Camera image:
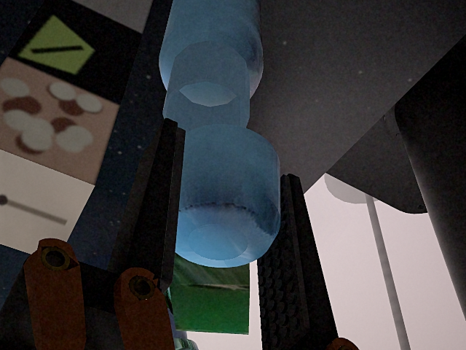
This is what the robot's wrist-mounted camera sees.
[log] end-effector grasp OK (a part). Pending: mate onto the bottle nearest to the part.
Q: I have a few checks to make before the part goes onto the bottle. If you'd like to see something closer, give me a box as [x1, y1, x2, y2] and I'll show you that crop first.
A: [70, 50, 310, 290]
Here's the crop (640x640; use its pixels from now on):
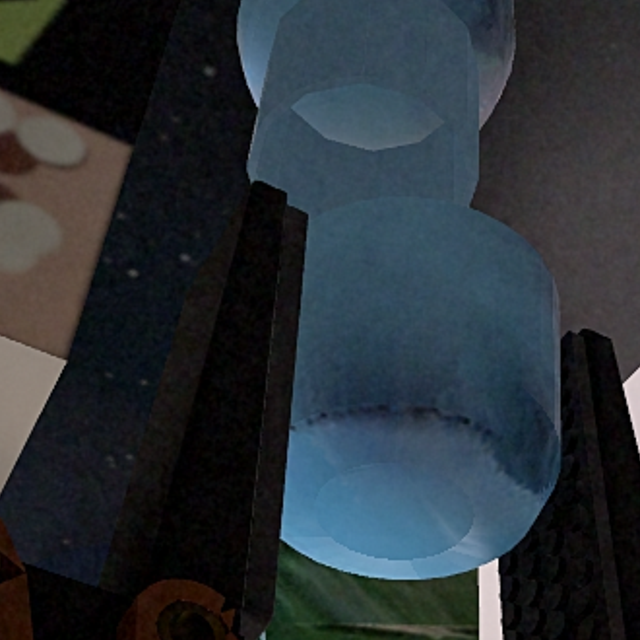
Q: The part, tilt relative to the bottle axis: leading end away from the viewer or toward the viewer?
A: Toward
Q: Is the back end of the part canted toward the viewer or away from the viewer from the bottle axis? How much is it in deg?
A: Away, 5°
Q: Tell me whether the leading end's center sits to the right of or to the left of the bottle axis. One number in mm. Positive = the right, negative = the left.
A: 7.7
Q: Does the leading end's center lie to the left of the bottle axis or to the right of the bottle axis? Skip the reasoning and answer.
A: Right
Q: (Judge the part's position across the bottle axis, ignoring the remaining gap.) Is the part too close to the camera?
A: No.
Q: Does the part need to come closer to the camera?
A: Yes.
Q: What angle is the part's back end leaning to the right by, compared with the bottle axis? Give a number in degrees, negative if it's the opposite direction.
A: -1
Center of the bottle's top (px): [362, 176]
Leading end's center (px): [409, 310]
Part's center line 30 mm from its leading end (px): [395, 496]
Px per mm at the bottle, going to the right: 7.1
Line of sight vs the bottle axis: 35°
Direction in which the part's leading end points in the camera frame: [0.04, -0.72, 0.69]
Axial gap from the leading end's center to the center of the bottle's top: 26.5 mm
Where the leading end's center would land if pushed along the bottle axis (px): [416, 191]
